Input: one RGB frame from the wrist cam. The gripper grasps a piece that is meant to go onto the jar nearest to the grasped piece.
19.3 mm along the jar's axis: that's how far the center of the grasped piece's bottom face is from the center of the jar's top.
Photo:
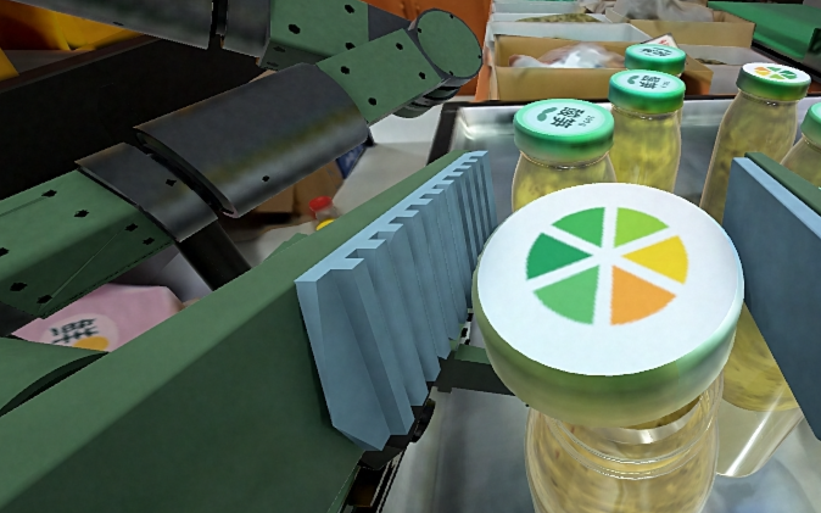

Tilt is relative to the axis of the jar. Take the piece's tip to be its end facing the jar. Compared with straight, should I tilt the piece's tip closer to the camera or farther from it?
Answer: Closer to the camera.
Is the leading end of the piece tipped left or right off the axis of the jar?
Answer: Right
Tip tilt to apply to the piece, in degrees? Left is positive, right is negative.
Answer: +4°
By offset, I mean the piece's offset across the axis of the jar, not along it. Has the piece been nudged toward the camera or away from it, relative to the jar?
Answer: Toward it
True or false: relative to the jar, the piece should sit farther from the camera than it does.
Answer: True
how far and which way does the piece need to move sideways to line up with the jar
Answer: 6.9 mm right
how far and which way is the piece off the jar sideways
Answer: 6.9 mm left
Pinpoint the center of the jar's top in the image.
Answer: (633, 345)
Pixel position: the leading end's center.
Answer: (608, 297)
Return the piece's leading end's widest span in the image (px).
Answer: 254 px
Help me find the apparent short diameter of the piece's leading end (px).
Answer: 210 px
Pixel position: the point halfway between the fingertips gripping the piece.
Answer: (608, 206)
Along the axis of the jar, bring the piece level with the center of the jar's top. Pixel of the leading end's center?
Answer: (605, 349)
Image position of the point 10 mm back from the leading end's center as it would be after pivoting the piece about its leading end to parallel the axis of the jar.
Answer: (611, 263)
